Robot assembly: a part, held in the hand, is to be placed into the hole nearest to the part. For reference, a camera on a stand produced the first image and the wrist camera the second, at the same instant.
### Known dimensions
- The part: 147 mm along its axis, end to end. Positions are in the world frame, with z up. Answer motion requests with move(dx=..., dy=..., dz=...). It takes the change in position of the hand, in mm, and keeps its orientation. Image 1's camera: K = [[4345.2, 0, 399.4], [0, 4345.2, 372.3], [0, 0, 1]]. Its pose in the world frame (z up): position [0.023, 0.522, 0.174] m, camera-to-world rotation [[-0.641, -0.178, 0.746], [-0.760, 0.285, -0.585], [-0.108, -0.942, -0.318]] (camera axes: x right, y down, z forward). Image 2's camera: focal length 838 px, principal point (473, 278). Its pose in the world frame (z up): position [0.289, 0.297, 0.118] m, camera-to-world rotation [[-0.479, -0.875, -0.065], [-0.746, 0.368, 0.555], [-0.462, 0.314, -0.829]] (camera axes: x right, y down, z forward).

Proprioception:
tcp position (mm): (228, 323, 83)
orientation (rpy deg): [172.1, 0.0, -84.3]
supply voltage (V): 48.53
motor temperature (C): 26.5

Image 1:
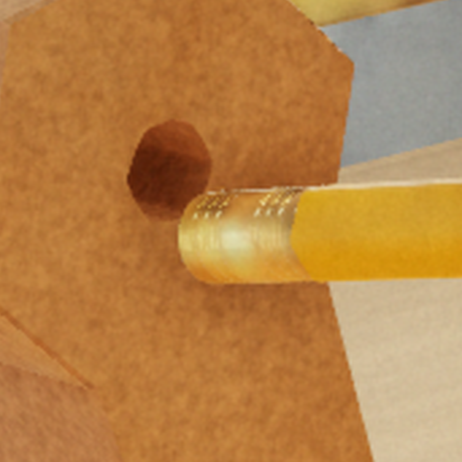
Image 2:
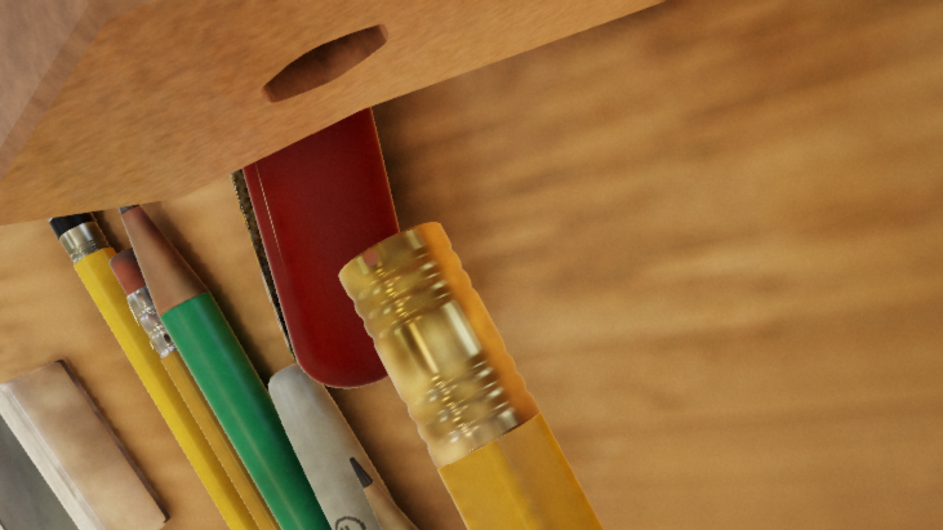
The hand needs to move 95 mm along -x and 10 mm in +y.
move(dx=-95, dy=10, dz=0)
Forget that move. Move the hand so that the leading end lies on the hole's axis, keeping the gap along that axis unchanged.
move(dx=0, dy=-4, dz=3)
